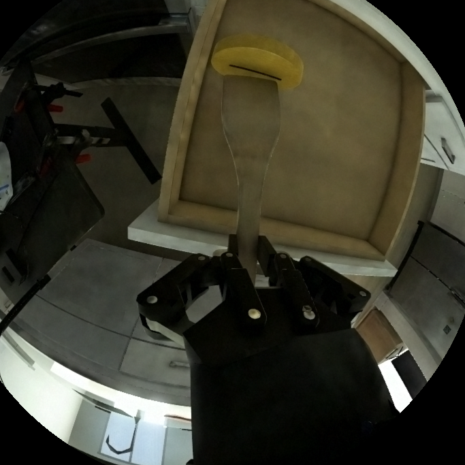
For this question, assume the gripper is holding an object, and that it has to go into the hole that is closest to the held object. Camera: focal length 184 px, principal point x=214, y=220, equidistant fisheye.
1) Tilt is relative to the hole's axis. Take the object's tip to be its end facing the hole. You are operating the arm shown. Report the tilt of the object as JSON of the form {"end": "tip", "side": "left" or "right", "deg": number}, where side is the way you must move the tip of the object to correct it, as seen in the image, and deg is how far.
{"end": "tip", "side": "right", "deg": 10}

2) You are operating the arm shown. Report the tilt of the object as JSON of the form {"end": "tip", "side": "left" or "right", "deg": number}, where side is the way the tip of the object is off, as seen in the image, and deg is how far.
{"end": "tip", "side": "left", "deg": 10}

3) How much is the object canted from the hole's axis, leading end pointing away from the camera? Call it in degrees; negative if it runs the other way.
17

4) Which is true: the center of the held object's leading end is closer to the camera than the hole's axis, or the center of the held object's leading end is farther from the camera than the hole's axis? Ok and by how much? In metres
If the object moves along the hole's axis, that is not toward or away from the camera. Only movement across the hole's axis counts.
Can't tell exactly from this view: somewhere between 0.013 m closer and 0.001 m closer. A closer look or another angle would help.

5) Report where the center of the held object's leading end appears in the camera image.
x=250, y=76

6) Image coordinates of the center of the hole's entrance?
x=255, y=71

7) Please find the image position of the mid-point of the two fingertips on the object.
x=246, y=243

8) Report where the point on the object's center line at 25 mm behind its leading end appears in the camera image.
x=251, y=93

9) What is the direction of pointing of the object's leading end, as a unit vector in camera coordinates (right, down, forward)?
[0.05, -1.00, -0.08]

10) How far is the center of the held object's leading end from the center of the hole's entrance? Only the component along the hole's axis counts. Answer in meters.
0.010 m

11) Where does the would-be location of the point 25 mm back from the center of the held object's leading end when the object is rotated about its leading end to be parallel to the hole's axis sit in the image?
x=246, y=95

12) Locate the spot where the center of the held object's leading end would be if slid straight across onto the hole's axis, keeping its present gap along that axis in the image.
x=254, y=78

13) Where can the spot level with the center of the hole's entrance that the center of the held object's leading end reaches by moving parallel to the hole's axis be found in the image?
x=252, y=69
